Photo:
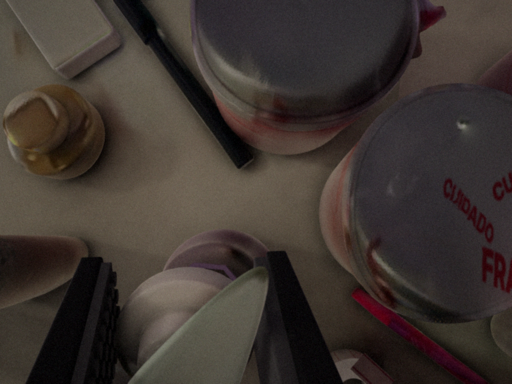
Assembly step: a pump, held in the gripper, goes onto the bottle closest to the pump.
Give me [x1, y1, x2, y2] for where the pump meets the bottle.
[80, 184, 280, 384]
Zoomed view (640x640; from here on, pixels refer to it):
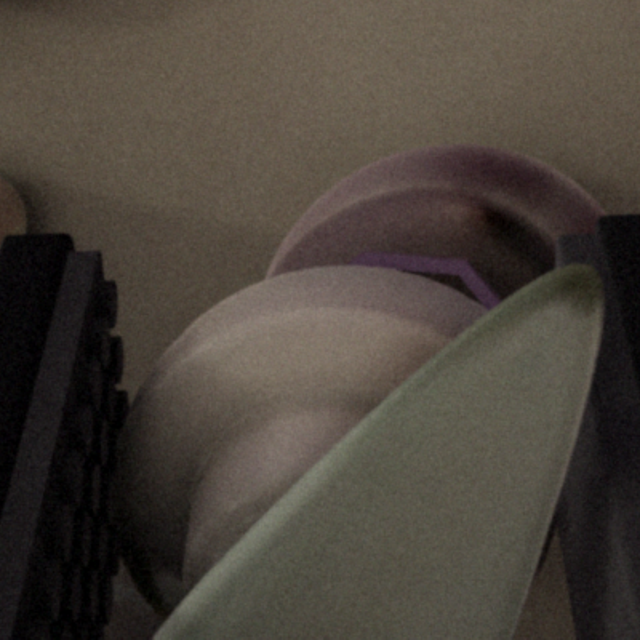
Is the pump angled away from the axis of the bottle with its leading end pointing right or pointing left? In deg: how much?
4.8° left
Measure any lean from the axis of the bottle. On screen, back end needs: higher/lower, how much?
Higher, 22.2°
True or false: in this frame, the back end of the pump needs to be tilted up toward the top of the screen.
True
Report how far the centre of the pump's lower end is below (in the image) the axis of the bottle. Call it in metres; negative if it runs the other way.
-0.0002
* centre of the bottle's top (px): (402, 385)
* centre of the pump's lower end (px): (350, 450)
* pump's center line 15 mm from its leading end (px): (340, 578)
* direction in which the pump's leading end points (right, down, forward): [-0.09, -0.29, 0.95]
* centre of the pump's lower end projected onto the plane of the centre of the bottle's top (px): (400, 384)
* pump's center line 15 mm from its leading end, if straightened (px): (318, 492)
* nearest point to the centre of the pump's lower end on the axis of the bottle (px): (352, 452)
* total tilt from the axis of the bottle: 22.8°
